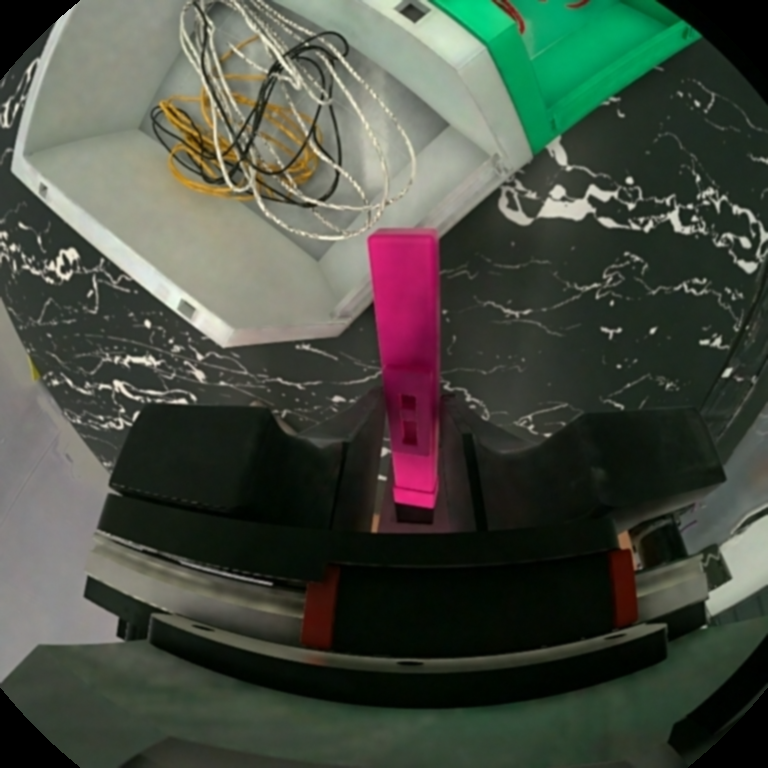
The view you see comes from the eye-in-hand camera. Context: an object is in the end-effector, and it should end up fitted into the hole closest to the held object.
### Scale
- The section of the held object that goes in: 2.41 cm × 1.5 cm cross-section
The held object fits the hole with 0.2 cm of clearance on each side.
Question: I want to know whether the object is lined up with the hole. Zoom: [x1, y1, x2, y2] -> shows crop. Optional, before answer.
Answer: [350, 400, 500, 550]
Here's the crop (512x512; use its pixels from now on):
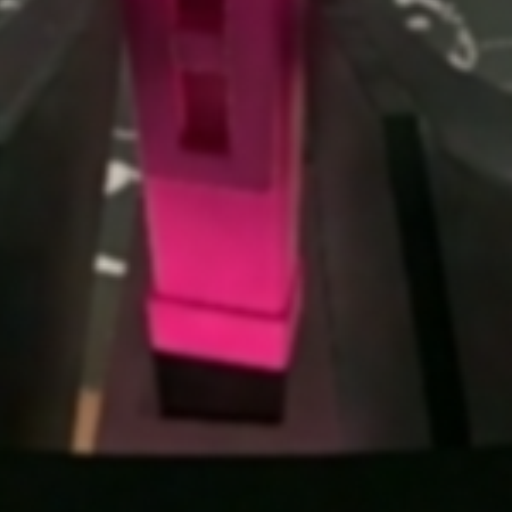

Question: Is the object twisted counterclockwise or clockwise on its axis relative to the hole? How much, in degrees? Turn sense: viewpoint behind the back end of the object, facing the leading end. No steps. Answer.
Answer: 7 degrees clockwise

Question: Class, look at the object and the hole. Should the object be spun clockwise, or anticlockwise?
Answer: anticlockwise

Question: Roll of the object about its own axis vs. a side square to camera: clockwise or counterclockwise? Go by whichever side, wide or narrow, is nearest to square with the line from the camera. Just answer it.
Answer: Clockwise

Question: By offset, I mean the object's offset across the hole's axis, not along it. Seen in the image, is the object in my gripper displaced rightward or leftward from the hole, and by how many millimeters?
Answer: Rightward, 2.8 mm

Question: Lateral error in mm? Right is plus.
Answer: 2.8 mm

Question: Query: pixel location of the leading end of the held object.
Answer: x=227, y=326

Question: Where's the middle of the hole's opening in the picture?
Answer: x=214, y=379

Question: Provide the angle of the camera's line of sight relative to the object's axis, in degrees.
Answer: 31

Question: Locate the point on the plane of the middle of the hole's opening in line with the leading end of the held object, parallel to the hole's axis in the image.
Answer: x=229, y=378

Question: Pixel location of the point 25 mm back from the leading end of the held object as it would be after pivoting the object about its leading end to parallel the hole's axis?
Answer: x=223, y=247

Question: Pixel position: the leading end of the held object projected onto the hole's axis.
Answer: x=211, y=327

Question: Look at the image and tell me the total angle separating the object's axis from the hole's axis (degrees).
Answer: 1
